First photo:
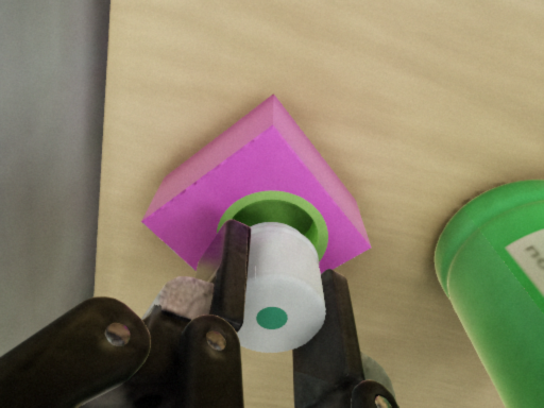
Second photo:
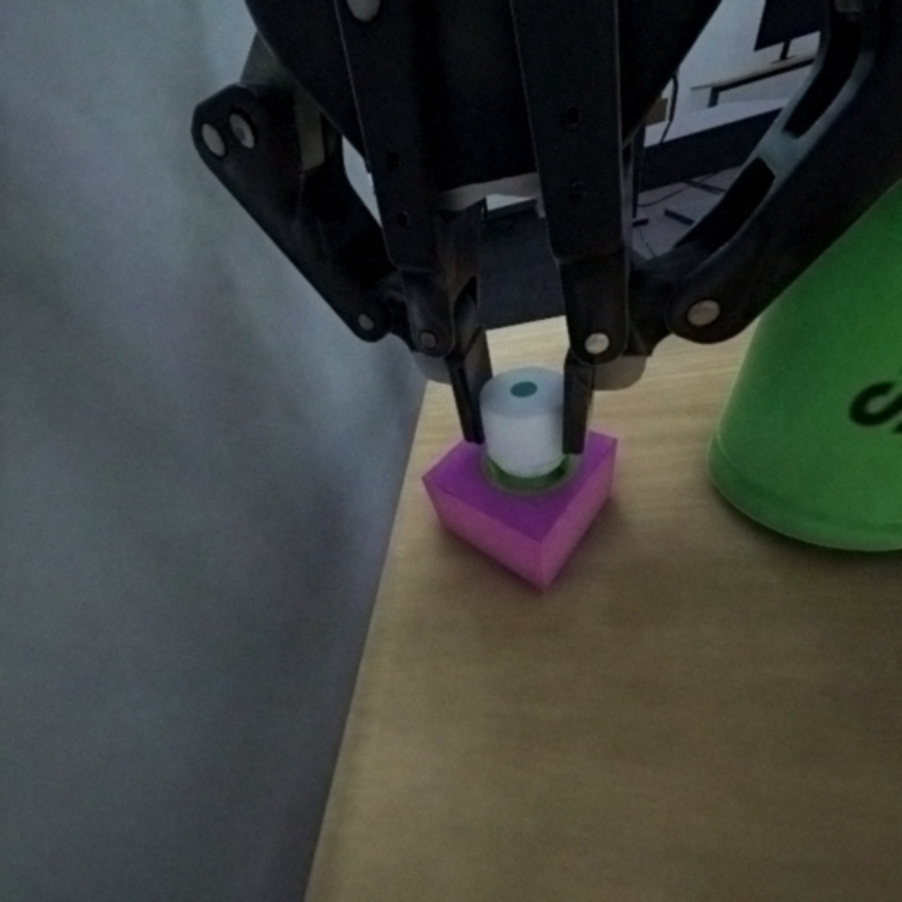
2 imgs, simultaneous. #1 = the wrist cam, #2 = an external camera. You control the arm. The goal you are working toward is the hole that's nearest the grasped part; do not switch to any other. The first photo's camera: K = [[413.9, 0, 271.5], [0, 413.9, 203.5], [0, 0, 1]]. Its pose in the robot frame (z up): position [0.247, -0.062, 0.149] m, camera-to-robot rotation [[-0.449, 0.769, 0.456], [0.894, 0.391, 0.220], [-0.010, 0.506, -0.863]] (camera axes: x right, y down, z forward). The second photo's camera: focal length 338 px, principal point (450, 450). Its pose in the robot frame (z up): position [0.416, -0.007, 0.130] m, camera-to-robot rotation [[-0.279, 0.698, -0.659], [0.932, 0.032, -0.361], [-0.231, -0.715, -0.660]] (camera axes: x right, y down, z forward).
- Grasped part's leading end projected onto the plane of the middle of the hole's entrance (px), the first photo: (270, 245)
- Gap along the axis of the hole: 0.005 m

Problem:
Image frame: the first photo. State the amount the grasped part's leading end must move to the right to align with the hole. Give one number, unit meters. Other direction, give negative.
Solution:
0.000
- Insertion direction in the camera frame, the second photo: [0.23, 0.72, 0.66]

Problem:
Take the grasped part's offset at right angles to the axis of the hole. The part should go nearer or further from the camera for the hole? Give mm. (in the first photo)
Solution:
Nearer, 2 mm.

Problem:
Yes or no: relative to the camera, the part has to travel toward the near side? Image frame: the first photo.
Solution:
Yes
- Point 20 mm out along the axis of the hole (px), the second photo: (524, 417)
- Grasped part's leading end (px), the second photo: (528, 452)
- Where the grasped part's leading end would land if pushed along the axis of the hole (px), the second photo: (529, 461)
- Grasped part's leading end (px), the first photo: (270, 253)
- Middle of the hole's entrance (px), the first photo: (272, 239)

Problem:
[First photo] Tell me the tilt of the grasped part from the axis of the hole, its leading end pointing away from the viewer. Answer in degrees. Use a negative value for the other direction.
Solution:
0
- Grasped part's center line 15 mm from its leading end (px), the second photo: (526, 422)
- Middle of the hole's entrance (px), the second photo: (528, 457)
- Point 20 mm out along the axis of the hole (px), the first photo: (271, 278)
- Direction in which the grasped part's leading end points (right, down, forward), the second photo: [0.21, 0.72, 0.66]
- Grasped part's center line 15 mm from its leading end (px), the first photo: (271, 284)
